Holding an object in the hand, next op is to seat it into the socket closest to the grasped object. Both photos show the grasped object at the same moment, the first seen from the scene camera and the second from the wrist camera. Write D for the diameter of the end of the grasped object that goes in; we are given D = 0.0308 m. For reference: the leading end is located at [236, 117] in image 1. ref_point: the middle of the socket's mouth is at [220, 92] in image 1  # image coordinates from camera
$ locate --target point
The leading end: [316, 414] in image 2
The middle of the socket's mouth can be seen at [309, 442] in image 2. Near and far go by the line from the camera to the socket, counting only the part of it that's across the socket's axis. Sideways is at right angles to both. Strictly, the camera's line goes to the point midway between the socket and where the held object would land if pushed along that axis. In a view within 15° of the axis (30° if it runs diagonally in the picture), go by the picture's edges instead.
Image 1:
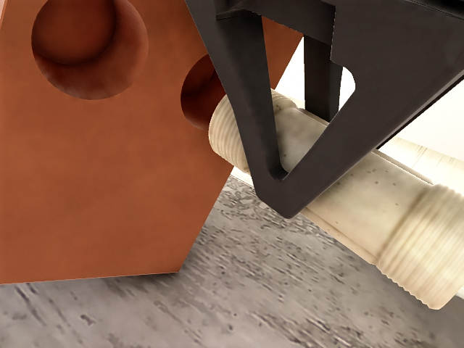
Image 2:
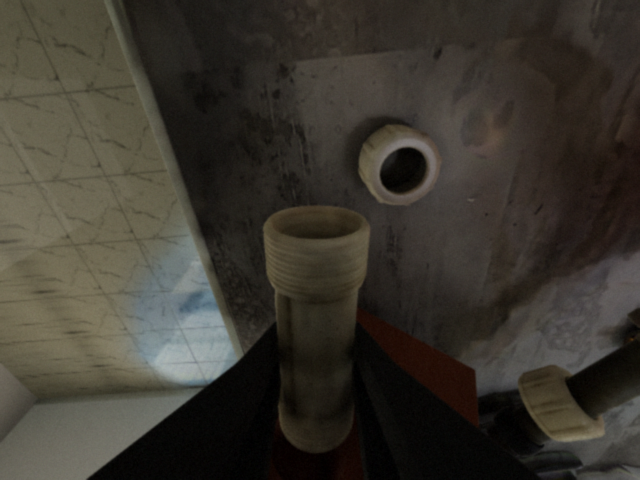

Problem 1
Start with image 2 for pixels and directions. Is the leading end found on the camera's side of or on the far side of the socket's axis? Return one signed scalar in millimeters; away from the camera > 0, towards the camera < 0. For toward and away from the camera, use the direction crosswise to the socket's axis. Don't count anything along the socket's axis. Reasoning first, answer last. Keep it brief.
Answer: Image 2: leading end at [316, 414], socket at [309, 442]
Image 1: leading end at [236, 117], socket at [220, 92]
Let g be the gap along the axis, d the offset away from image 2's camera, and s the offset to the right in image 2
s ≈ -2.4 mm
In image 2 it looks 9.5 mm out along the axis: 0.45 g + 0.89 d + 0.02 s = 9.5
In image 1 it looks 10.6 mm out along the axis: 0.63 g + 0.21 d - 0.75 s = 10.6
Solving: g = 12.5 mm, d = 4.4 mm
Answer: 4.4
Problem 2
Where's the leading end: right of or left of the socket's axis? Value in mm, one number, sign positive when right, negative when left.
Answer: -2.4
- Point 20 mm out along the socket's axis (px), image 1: [248, 114]
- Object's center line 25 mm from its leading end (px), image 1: [288, 150]
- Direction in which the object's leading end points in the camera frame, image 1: [-0.70, -0.53, 0.48]
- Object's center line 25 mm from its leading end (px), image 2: [316, 372]
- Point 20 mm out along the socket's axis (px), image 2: [321, 417]
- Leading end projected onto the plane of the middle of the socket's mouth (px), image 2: [309, 429]
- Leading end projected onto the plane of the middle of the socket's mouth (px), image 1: [220, 103]
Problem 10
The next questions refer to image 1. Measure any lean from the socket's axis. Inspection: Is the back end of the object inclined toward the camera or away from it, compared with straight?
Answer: The back end is inclined 14° away from the camera.
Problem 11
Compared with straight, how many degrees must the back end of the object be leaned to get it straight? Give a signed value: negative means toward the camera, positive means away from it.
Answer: -14°
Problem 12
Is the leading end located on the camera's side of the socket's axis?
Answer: No
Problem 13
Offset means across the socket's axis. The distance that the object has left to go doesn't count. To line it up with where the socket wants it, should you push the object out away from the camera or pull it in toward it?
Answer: Pull in
